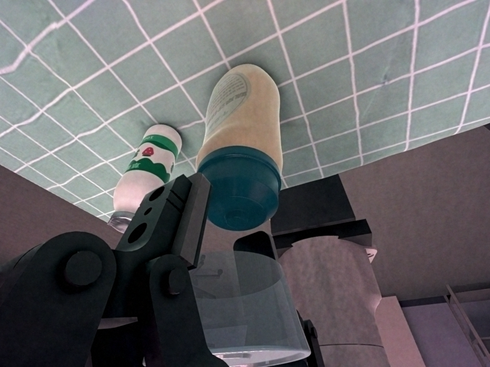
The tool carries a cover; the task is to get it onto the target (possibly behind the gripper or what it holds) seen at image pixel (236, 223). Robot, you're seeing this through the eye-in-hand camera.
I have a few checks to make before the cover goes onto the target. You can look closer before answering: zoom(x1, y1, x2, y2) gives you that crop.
zoom(80, 97, 350, 367)
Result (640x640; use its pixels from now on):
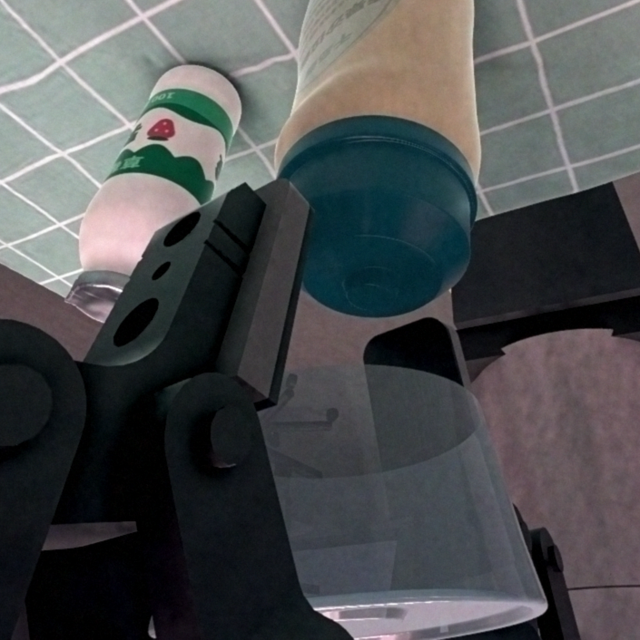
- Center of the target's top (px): (371, 298)
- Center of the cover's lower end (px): (339, 431)
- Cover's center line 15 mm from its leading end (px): (341, 536)
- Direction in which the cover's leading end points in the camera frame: [-0.08, -0.72, 0.69]
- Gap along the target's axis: 27.9 mm
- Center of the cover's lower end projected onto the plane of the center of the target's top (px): (350, 290)
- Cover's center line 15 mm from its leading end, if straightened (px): (331, 536)
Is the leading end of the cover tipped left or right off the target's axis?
Left
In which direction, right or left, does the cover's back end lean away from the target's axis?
Right
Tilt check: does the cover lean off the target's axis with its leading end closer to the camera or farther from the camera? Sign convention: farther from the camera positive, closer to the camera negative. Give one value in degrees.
+1
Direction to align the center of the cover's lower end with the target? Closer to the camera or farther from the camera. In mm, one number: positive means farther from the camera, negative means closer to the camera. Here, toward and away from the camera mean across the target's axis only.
+2.7
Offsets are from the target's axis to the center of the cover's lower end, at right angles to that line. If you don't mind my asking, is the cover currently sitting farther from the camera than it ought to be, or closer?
closer
